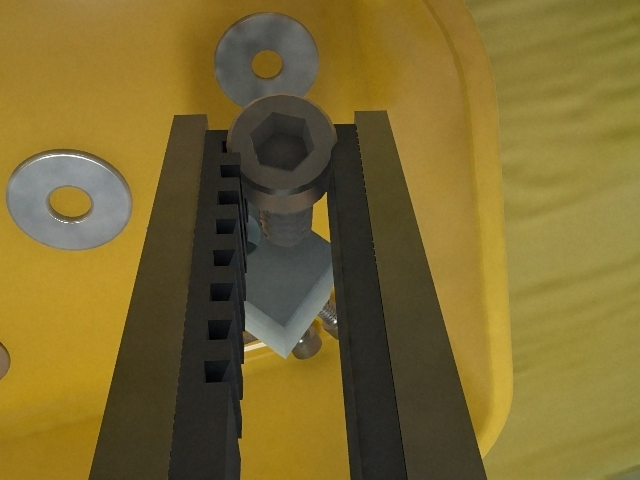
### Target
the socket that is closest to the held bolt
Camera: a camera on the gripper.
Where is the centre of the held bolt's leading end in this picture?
(286, 222)

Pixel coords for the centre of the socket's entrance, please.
(236, 234)

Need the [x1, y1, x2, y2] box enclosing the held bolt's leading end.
[260, 198, 312, 247]

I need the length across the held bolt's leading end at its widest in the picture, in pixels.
51 px

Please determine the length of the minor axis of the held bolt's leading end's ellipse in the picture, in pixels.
49 px

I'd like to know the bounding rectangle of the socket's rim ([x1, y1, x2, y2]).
[211, 211, 260, 258]

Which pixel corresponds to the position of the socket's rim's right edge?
(260, 231)

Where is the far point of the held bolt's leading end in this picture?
(283, 198)

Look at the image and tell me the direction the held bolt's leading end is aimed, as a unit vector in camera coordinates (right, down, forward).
[-0.03, 0.27, 0.96]

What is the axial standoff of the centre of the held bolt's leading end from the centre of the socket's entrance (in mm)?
17.0 mm

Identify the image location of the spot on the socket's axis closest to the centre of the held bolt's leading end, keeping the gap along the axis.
(227, 200)

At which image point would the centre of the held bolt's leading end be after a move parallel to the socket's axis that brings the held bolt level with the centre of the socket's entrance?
(286, 254)

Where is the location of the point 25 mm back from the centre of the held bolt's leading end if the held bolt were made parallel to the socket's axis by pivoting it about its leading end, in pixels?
(286, 153)

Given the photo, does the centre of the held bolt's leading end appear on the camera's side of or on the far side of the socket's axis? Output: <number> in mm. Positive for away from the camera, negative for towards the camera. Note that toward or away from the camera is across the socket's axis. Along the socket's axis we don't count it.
-4.5

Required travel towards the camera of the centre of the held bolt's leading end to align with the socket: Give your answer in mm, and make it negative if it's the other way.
-4.5

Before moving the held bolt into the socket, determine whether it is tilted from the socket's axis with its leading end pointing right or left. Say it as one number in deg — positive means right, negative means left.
1

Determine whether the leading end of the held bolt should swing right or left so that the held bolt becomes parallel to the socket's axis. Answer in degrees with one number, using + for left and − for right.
1

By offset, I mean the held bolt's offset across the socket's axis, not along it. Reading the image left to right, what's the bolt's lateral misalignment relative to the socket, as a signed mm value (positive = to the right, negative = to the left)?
+8.0 mm
